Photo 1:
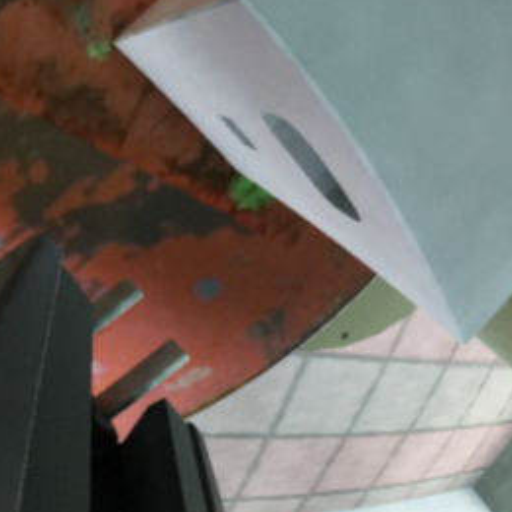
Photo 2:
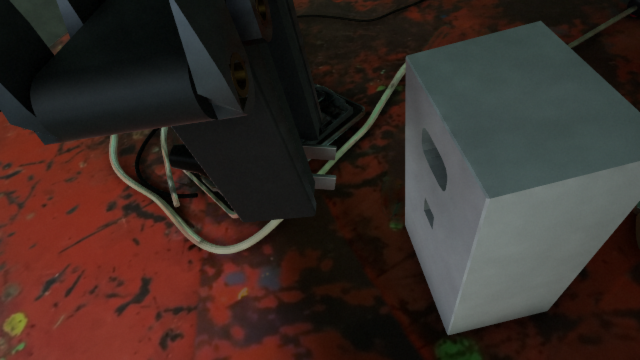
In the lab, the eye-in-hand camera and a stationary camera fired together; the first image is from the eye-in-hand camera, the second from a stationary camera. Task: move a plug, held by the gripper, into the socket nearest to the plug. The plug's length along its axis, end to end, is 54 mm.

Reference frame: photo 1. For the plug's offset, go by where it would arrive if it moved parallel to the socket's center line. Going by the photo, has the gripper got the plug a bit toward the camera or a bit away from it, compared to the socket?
A bit toward the camera, 5.9 mm.
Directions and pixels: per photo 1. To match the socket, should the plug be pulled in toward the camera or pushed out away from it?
Pushed out
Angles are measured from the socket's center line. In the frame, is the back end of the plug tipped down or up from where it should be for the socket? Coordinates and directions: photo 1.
up
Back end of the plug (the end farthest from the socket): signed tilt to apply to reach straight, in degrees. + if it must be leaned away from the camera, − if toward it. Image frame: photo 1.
18.0°
